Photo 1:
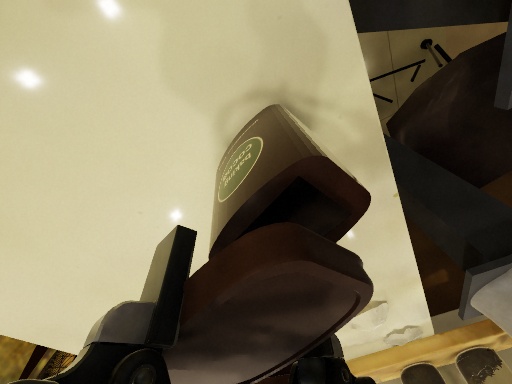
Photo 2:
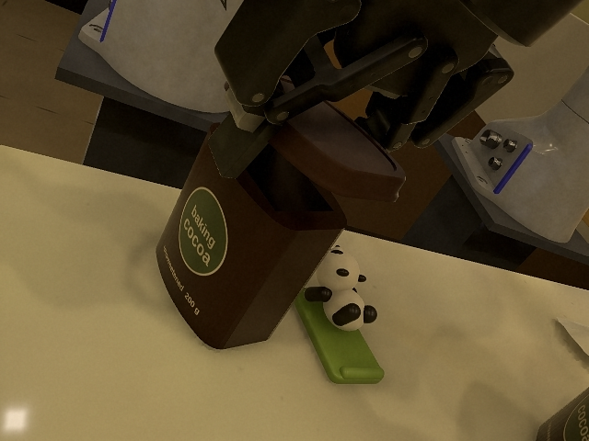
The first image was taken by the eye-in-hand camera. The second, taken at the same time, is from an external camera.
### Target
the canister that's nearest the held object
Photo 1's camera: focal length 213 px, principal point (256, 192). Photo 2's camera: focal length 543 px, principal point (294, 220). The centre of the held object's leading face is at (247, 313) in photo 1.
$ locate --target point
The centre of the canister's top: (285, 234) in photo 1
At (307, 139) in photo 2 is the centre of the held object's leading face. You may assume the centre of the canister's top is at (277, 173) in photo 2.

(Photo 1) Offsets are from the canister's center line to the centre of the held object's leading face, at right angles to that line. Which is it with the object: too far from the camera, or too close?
Too far from the camera, 3.4 mm.

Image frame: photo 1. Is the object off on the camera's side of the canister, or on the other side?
the other side

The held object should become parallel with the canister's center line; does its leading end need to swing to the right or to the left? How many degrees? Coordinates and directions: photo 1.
right, 6°

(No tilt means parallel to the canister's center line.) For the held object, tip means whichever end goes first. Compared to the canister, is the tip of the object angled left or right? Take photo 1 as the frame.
Left.
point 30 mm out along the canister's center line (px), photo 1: (299, 283)
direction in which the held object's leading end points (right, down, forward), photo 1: [-0.21, -0.56, 0.80]
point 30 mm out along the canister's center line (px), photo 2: (301, 129)
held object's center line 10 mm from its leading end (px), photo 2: (317, 122)
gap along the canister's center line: 37.1 mm
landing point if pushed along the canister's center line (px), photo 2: (275, 197)
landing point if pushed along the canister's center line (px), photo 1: (242, 246)

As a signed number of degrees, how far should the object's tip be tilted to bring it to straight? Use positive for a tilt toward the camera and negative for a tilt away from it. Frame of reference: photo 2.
-6°

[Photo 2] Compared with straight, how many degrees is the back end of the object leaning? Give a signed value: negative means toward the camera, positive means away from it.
+6°
